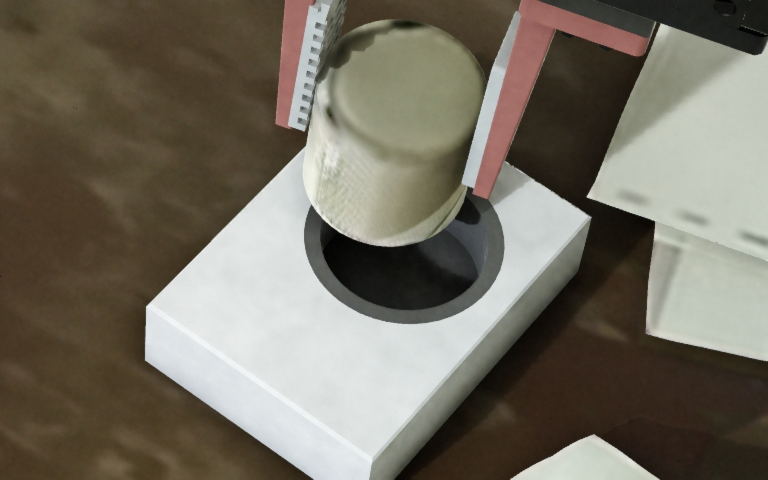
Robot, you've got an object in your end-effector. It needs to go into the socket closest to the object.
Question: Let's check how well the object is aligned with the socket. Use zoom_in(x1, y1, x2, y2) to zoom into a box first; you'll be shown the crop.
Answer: zoom_in(180, 0, 620, 440)
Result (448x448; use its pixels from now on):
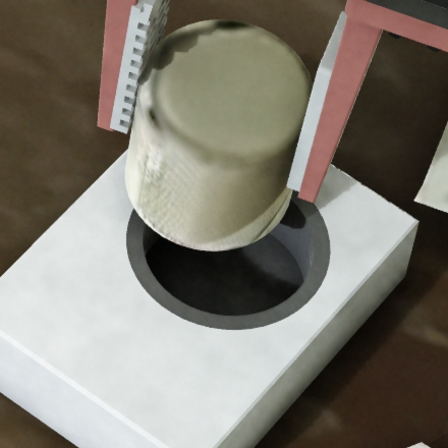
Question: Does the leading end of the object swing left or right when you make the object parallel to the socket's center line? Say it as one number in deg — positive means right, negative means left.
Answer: 2
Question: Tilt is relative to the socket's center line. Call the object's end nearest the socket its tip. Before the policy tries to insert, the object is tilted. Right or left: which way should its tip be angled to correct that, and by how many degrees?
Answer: Right, 2 degrees
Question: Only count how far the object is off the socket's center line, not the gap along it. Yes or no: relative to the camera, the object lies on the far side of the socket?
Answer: Yes
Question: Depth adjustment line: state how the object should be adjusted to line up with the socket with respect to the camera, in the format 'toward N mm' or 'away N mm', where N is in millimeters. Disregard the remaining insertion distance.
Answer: toward 11.8 mm
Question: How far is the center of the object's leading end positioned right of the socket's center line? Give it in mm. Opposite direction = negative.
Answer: -6.6
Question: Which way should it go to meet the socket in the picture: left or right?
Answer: Right
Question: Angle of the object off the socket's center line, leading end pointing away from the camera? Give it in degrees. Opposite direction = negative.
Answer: 3
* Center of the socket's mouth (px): (228, 243)
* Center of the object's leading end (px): (208, 182)
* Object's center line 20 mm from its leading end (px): (218, 133)
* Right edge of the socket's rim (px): (313, 256)
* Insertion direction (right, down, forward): [-0.08, 0.56, 0.82]
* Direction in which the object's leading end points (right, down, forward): [-0.11, 0.52, 0.85]
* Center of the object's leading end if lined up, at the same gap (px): (230, 229)
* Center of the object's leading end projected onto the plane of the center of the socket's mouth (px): (206, 196)
